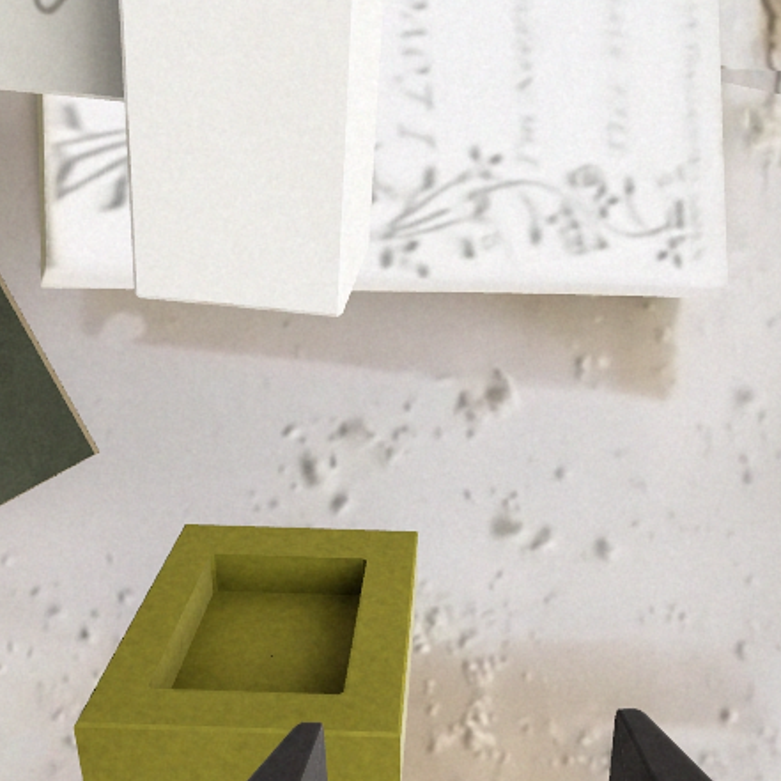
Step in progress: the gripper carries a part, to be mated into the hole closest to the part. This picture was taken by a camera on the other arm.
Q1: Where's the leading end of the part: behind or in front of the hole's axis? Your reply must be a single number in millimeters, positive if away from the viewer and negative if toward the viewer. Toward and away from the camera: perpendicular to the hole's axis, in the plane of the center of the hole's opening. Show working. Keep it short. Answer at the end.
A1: Leading end at (265, 271), hole at (269, 616)
Gap along the axis ≈ 84.3 mm
Pushed straight in, it lands at (284, 633)
Its miss has a component of 18.5 px toward the viewer
Scale that way ≈ 2.59 px/mm
Offset = 18.5 / 2.59 = 7.1 mm
=> -7.1
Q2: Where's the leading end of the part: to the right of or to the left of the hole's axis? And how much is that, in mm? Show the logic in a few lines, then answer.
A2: Leading end at (265, 271), hole at (269, 616)
Gap along the axis ≈ 84.3 mm
Pushed straight in, it lands at (284, 633)
Its miss has a component of 13.9 px to the right
Scale that way ≈ 4.4 px/mm
Offset = 13.9 / 4.4 = 3.2 mm
=> 3.2 mm right
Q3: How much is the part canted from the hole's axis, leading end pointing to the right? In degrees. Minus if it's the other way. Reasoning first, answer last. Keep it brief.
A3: Leading end at (265, 271)
30 mm back along its center line: (267, 107)
If it were straight, that would be at (256, 106)
The difference has a component of 10.6 px to the right
At about 5.73 px/mm, that's 10.6 / 5.73 = 1.8 mm
Its rear end leans asin(1.8 / 30) = 3° that way, so its leading end points to the left
=> -3
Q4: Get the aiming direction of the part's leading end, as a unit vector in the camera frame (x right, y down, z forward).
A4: [-0.10, 0.90, 0.42]
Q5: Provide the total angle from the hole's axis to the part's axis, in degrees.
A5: 4
